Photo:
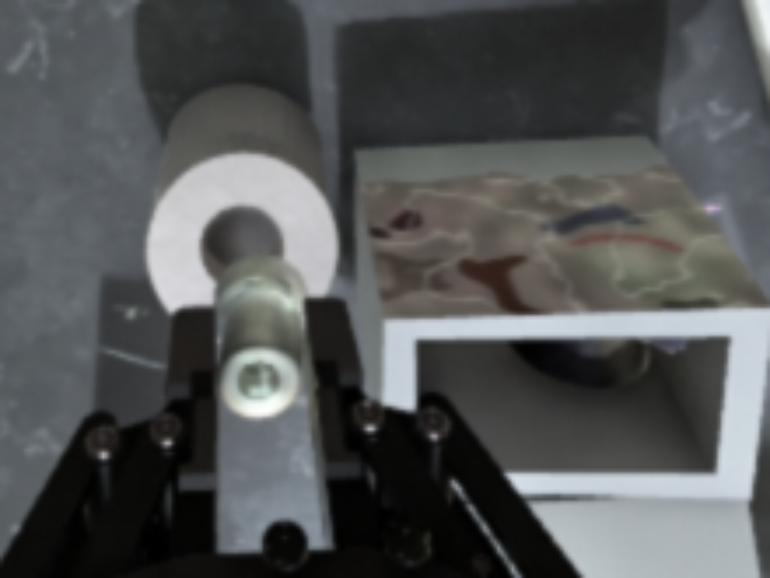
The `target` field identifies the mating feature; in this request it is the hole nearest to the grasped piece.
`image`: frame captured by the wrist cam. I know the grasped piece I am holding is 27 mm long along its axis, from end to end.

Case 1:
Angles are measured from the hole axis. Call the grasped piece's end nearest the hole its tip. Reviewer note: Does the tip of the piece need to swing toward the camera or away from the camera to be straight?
The tip needs to swing 13.0° away from the camera.
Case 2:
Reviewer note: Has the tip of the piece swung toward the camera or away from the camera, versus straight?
The tip has swung 13.0° toward the camera.
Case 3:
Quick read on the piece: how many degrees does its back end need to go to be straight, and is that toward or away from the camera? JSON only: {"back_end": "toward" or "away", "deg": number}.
{"back_end": "toward", "deg": 13.0}
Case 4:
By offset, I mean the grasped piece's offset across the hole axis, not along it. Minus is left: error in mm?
2.6 mm
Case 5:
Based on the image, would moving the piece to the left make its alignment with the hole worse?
No
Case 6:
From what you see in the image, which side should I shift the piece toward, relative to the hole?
The left
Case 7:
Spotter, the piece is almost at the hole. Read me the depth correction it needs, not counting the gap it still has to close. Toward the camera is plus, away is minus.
-2.8 mm
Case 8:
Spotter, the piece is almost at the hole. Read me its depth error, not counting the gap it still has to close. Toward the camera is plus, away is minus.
+2.8 mm
